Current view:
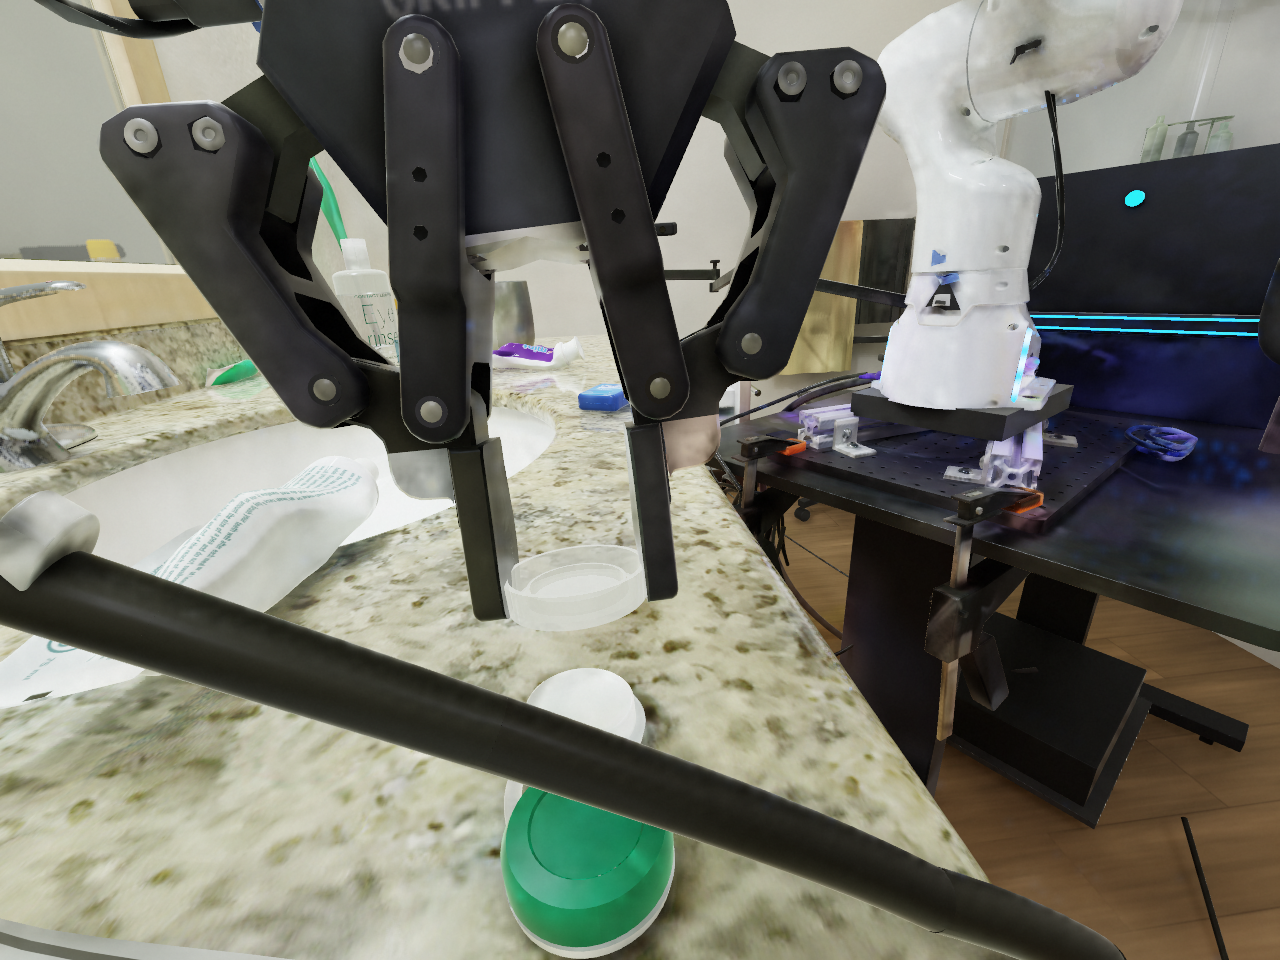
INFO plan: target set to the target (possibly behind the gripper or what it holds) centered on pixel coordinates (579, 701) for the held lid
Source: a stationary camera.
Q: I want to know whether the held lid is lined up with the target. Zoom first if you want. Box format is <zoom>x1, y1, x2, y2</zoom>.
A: <zoom>450, 530, 750, 830</zoom>
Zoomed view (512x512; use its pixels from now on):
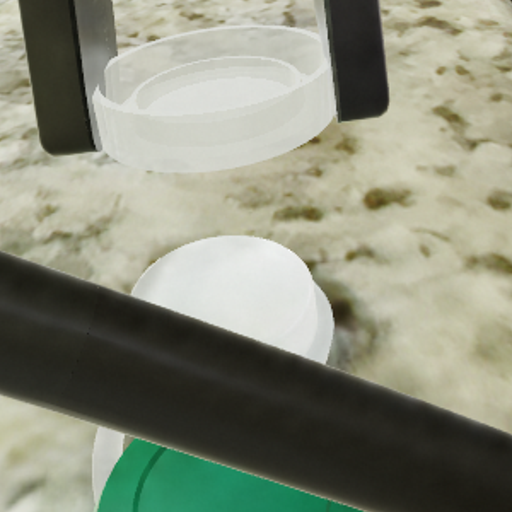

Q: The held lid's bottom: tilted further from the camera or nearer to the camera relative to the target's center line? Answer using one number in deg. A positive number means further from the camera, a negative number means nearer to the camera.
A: -10

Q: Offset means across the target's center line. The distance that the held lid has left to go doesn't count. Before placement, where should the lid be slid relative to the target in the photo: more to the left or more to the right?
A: It should be slid more to the left.

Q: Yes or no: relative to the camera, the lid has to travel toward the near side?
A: No

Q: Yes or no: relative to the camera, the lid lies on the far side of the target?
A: No

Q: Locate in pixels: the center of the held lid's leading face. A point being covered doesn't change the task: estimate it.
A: [219, 115]

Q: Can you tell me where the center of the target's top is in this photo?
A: [221, 292]

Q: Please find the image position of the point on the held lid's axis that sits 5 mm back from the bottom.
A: [215, 80]

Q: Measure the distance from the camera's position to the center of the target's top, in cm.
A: 14.5 cm

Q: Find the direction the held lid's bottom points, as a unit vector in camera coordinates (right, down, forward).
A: [0.09, 0.98, 0.20]

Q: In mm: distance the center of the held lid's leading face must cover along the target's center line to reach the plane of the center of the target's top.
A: 31.2 mm

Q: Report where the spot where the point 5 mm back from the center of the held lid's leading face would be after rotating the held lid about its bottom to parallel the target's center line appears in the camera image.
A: [216, 82]

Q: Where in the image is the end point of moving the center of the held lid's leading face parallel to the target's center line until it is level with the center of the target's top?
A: [237, 301]
